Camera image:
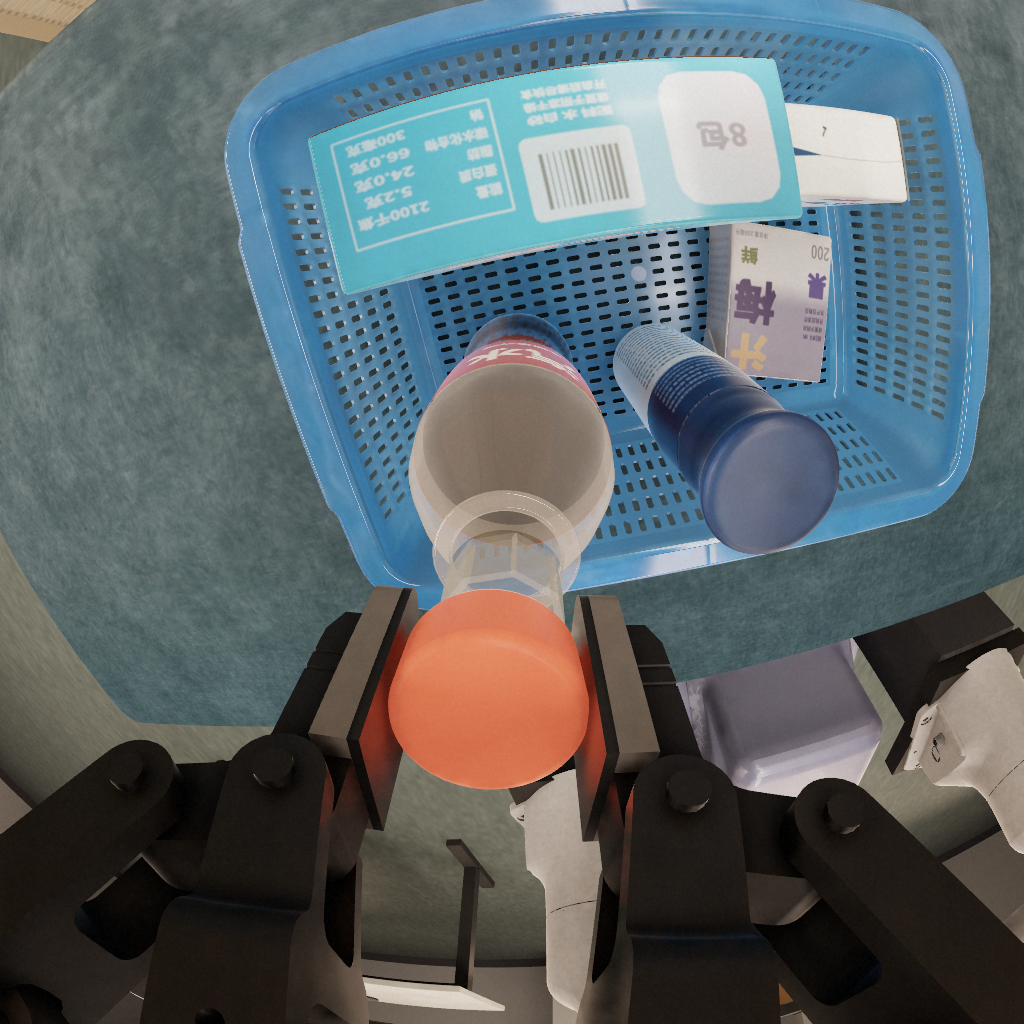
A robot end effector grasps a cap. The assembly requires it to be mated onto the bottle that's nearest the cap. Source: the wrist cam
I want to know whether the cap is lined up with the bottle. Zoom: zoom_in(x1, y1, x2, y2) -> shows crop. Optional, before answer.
zoom_in(290, 480, 620, 810)
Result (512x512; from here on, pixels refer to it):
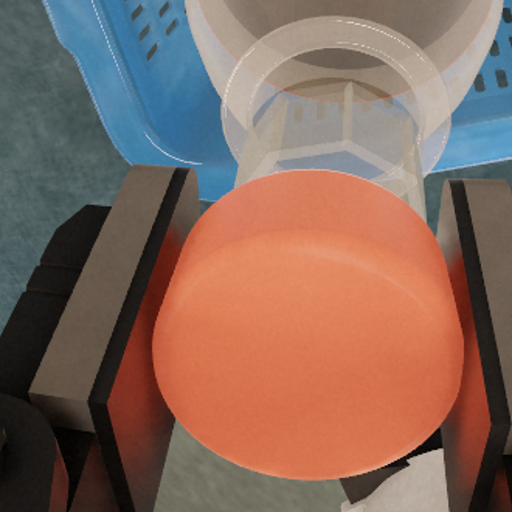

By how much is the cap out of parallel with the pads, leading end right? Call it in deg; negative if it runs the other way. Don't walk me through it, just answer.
-1

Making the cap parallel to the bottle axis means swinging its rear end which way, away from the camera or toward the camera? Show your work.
Leading end at (312, 285)
10 mm back along its center line: (309, 337)
If it were straight, that would be at (307, 355)
The difference has a component of 15.6 px toward the camera
At about 6.31 px/mm, that's 15.6 / 6.31 = 2.5 mm
Its rear end leans asin(2.5 / 10) = 14° that way, so its leading end points away from the camera
Answer: away

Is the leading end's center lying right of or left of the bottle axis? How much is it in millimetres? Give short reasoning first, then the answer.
Leading end at (312, 285), bottle at (330, 219)
Gap along the axis ≈ 11.3 mm
Pushed straight on, it lands at (317, 219)
Its miss has a component of 12.7 px left
Scale that way ≈ 8.32 px/mm
Offset = 12.7 / 8.32 = 1.5 mm
Answer: left, 1.5 mm

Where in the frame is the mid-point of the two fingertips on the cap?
(315, 272)

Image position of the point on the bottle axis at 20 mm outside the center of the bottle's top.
(322, 346)

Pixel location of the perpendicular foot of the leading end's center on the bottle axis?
(326, 286)
